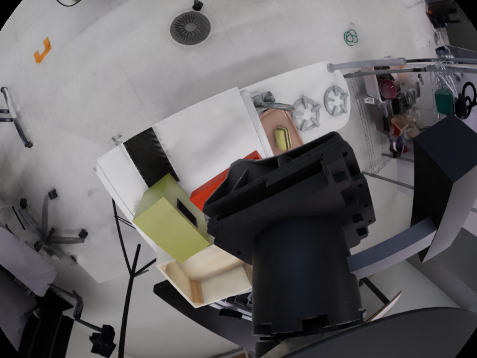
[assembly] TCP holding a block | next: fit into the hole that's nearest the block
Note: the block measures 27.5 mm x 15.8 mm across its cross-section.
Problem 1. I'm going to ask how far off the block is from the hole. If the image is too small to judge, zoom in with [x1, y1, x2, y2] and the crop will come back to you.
[130, 160, 230, 260]
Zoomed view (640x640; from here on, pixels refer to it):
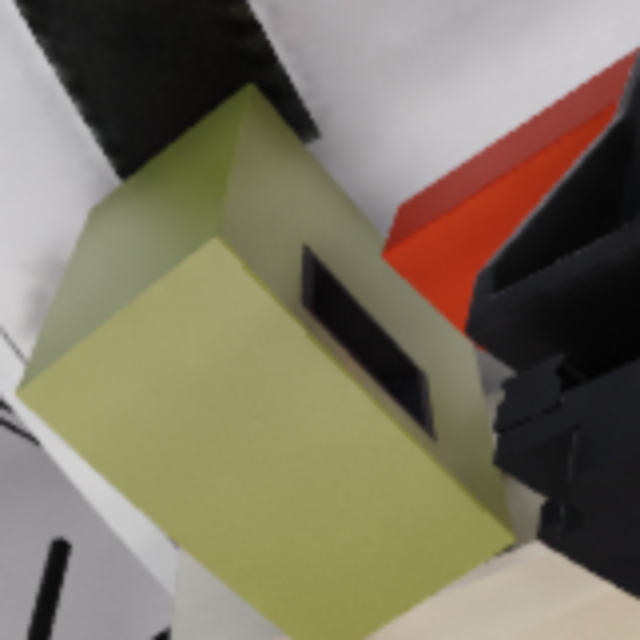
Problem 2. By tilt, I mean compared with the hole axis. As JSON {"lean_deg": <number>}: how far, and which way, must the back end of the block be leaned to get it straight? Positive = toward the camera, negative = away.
{"lean_deg": -19}
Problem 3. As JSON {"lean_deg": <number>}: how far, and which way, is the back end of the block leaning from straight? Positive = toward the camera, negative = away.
{"lean_deg": 19}
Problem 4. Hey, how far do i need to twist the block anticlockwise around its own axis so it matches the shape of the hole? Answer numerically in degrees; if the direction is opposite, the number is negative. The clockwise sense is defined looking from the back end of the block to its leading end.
0
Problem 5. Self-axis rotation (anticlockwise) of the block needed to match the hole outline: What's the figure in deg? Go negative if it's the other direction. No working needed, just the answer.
0
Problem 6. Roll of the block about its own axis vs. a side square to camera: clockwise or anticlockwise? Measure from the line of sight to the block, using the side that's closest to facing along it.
Anticlockwise
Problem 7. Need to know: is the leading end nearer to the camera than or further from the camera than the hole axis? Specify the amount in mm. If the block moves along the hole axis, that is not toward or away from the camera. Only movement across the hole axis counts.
Hard to tell from this view: probably between 10.0 mm nearer and 1.0 mm further. I'd look again from closer, or from another side.
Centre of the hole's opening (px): (368, 342)
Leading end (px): (439, 279)
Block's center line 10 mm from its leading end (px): (479, 255)
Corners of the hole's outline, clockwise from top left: (313, 256), (418, 370), (425, 428), (311, 310)
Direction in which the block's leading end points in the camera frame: [-0.81, 0.50, 0.31]
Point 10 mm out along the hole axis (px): (409, 312)
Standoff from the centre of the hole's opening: 19.3 mm
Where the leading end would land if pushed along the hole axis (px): (358, 337)
